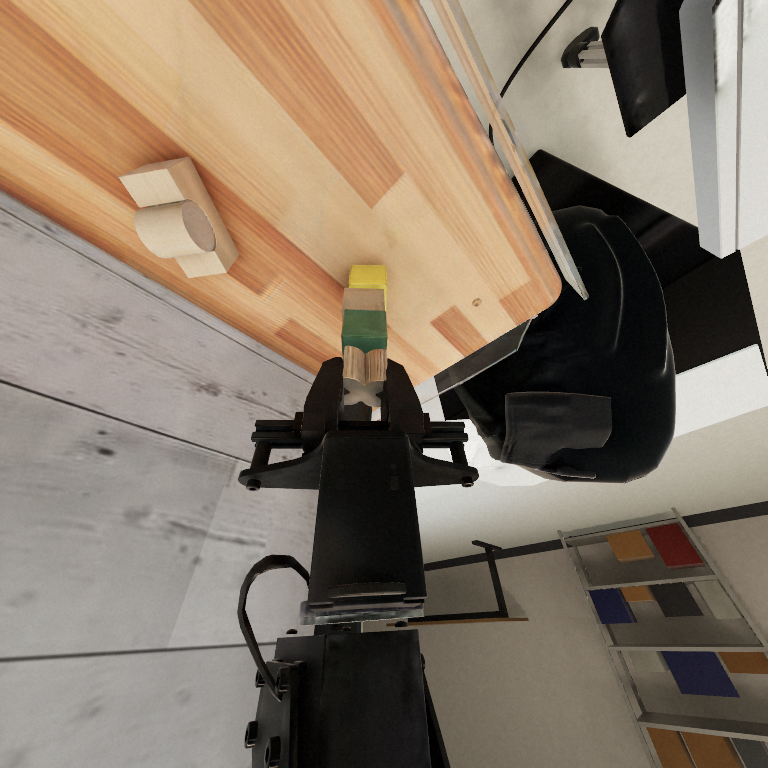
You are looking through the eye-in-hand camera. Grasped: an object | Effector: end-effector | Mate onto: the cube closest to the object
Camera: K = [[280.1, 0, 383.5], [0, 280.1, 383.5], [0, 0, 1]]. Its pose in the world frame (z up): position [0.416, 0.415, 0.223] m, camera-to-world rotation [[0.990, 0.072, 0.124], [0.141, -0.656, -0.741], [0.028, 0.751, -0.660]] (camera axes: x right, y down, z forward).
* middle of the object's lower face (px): [363, 361]
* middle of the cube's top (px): [364, 353]
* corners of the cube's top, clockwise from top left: [340, 335], [388, 336], [385, 370], [343, 369]
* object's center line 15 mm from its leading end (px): [363, 380]
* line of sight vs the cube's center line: 43°
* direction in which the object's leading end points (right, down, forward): [-0.03, -0.76, 0.65]
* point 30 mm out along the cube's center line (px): [363, 389]
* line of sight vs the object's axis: 45°
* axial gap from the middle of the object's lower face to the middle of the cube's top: 13.2 mm
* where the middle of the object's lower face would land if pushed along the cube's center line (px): [364, 347]
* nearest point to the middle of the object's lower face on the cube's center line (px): [363, 368]
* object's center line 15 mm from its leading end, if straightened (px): [363, 380]
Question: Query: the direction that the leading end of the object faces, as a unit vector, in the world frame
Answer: [0.00, 0.02, -1.00]
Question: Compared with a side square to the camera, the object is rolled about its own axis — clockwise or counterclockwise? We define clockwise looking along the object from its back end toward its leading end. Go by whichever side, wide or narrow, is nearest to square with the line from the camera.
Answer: clockwise
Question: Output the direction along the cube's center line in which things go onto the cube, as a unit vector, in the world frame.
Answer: [0.00, 0.00, -1.00]
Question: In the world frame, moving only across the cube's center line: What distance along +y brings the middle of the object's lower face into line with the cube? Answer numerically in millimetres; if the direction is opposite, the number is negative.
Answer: -5.6
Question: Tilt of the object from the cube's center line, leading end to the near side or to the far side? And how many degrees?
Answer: near side, 1°
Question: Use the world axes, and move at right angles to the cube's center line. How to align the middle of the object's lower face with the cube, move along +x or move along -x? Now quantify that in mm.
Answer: +x, 0.7 mm
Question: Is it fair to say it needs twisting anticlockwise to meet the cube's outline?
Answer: Yes
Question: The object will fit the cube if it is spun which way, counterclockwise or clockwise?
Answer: counterclockwise
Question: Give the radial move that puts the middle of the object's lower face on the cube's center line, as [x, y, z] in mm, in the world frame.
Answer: [0.7, -5.6, 0.0]
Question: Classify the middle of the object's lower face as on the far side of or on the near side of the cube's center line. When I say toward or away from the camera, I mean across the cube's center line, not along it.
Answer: near side
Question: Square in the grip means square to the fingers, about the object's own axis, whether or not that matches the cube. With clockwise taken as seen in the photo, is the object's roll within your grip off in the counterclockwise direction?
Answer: No
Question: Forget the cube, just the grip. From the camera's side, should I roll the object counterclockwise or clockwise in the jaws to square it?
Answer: counterclockwise
